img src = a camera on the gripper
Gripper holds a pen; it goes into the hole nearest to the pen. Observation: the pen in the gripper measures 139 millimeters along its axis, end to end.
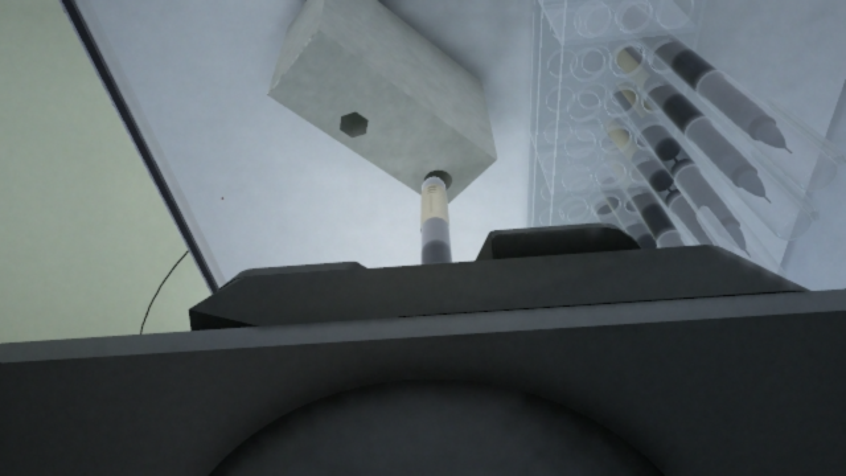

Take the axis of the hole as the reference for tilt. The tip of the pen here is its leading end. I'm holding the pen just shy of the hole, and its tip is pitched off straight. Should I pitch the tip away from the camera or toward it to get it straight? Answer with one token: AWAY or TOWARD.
TOWARD
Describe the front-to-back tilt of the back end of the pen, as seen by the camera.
Leaning toward the camera
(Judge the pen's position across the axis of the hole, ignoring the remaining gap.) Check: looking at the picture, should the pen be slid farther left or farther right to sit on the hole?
Farther right
